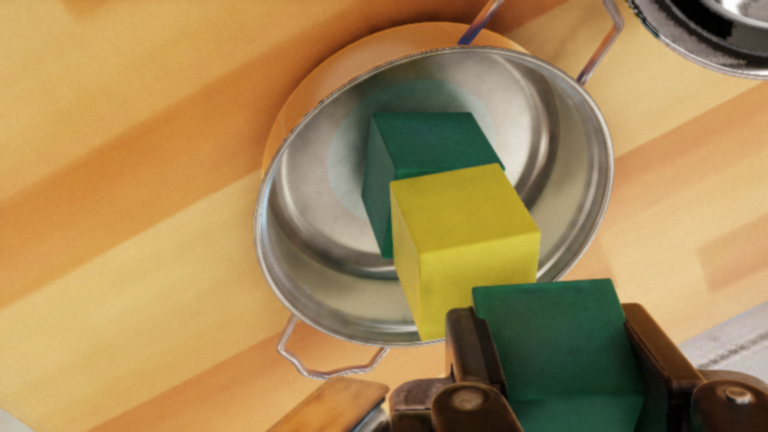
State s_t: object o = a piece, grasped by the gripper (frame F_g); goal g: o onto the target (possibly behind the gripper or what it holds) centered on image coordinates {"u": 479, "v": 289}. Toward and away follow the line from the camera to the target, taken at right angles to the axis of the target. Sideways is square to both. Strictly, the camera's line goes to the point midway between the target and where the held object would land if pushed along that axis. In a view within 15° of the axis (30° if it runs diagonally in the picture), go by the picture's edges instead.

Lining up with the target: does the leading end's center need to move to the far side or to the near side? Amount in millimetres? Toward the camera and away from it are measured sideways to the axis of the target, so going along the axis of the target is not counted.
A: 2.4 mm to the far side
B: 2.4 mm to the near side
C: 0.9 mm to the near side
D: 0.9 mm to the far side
D
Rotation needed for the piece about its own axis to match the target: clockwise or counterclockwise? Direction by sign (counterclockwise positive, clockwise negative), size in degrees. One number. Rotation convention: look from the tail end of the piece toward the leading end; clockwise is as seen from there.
0
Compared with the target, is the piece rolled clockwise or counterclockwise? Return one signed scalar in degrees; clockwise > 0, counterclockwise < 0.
0
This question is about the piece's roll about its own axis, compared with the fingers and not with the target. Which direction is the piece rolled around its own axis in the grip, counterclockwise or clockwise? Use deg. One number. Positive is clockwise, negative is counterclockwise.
-2
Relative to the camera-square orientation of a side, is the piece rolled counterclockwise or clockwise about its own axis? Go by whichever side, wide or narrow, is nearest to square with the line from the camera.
clockwise
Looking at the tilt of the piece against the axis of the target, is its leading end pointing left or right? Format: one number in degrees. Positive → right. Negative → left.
11
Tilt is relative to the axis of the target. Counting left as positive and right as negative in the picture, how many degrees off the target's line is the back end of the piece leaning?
11°
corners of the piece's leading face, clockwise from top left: (470, 285), (611, 276), (594, 365), (468, 373)
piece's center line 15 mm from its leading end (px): (549, 383)
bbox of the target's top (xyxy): [418, 231, 542, 343]
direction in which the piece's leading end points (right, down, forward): [-0.04, -0.65, 0.76]
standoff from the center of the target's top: 17.9 mm
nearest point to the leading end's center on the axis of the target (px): (505, 344)
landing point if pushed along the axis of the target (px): (507, 273)
